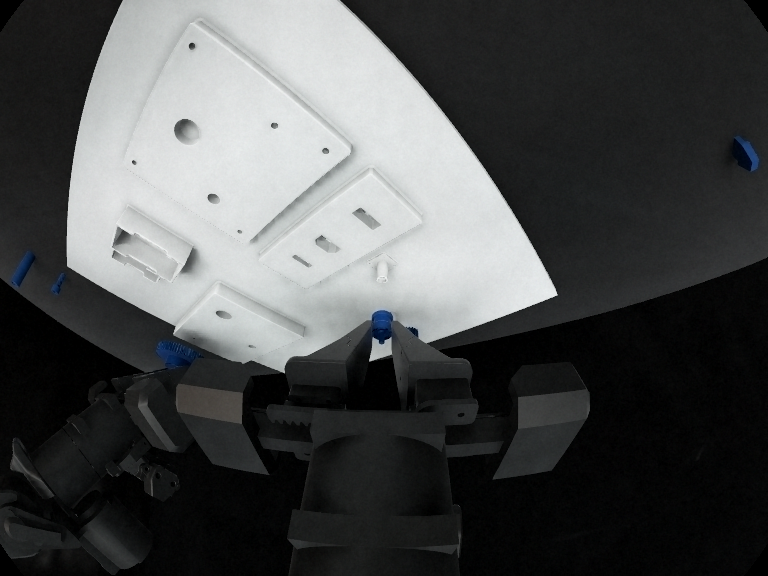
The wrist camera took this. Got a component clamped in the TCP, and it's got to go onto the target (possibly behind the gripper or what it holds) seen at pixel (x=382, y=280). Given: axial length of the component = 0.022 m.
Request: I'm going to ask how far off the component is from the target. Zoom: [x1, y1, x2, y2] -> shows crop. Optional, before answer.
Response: [320, 240, 440, 360]
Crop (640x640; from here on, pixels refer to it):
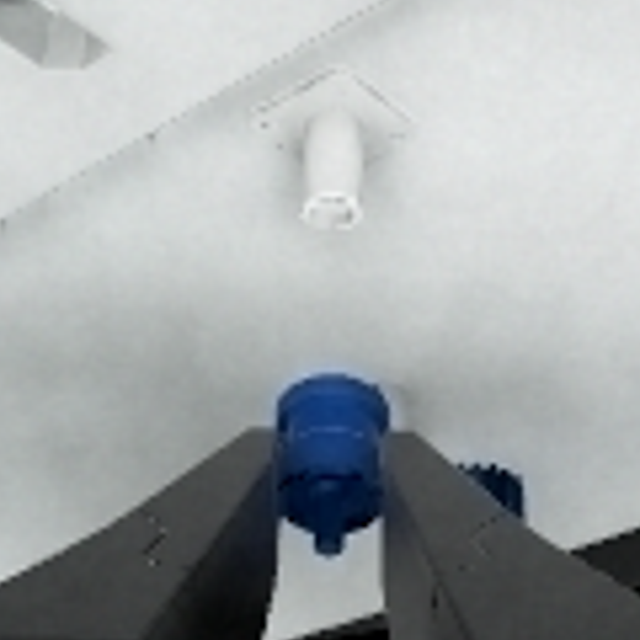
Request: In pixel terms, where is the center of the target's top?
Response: (332,214)
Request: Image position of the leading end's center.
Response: (332,411)
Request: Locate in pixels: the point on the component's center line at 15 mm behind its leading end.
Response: (329,503)
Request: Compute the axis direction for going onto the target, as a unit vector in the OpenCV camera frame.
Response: [0.01, -0.82, 0.58]
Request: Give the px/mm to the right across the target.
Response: 7.4
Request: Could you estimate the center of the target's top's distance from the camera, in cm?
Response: 23.1 cm
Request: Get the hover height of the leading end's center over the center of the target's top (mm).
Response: 30.9
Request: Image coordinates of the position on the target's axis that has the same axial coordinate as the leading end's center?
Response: (327,411)
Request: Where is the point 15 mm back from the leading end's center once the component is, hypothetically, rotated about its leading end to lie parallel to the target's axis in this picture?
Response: (330,518)
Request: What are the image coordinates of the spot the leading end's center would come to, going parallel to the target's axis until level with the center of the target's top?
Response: (336,214)
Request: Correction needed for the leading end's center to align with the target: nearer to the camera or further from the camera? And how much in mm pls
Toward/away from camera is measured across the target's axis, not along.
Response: 0.1 mm nearer
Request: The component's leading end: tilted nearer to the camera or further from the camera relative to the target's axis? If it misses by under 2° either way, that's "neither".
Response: further
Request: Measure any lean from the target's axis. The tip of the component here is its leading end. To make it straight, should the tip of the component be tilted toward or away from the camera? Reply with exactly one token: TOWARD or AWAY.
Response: TOWARD
